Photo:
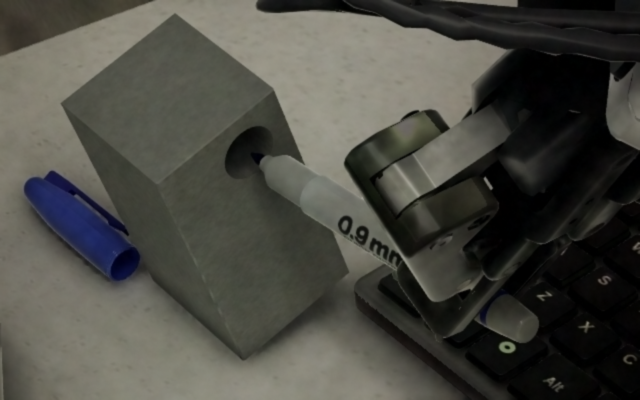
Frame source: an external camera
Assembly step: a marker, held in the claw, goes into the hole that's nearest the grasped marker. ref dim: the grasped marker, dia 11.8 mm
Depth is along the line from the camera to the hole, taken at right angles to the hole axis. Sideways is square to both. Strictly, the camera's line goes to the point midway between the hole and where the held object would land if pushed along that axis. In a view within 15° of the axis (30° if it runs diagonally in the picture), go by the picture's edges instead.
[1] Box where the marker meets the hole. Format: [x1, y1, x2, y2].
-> [220, 70, 400, 250]
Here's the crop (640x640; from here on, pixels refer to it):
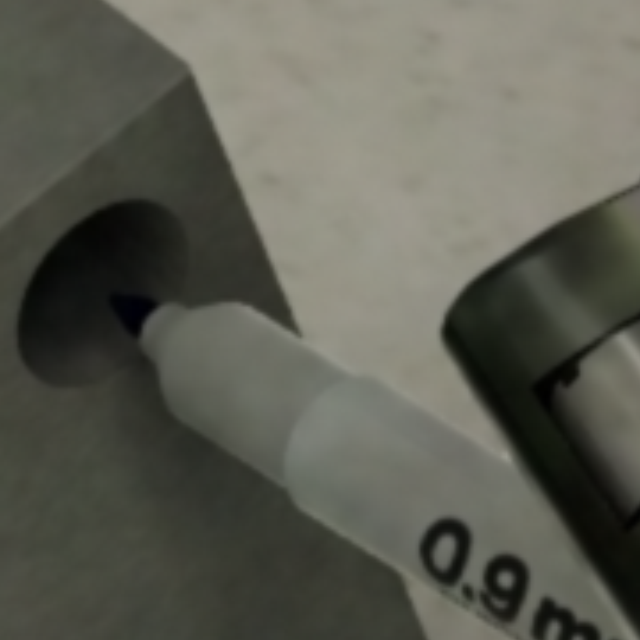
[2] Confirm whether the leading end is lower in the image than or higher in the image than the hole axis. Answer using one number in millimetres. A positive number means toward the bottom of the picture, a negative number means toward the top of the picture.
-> -0.2
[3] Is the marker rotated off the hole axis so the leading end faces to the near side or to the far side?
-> Far side
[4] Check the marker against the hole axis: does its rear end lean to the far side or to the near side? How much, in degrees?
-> Near side, 5°
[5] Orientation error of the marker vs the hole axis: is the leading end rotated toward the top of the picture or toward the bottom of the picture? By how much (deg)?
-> Down, 4°
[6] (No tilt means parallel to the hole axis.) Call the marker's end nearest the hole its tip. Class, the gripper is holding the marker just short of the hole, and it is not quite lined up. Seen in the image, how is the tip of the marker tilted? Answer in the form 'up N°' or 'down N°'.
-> down 4°
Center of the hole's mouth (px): [103, 294]
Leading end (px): [111, 297]
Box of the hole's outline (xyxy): [17, 199, 188, 388]
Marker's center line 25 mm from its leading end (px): [304, 420]
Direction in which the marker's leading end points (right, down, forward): [-0.62, -0.39, 0.68]
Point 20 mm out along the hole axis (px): [257, 417]
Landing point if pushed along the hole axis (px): [103, 291]
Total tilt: 7°
